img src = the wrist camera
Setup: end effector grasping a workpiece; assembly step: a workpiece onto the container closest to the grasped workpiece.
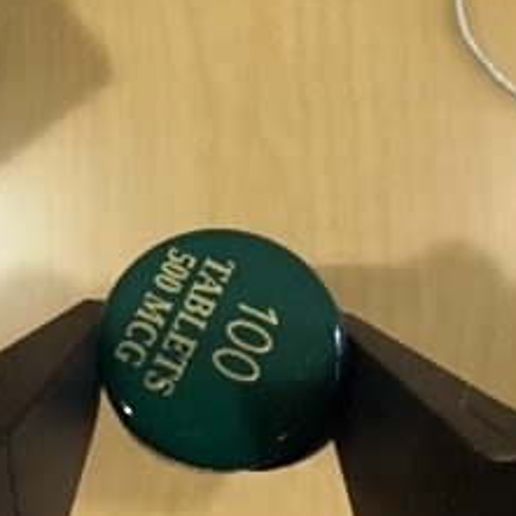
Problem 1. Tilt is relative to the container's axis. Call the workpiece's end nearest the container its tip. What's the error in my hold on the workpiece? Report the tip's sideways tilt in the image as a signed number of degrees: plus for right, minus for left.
-10°
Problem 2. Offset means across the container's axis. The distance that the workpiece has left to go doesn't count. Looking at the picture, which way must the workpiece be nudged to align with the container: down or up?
Down
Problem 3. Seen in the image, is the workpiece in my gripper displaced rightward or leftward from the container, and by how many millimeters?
Leftward, 7.1 mm
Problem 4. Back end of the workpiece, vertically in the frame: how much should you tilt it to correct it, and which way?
24°, down
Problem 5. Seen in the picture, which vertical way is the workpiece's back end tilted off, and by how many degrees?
Up, 24°
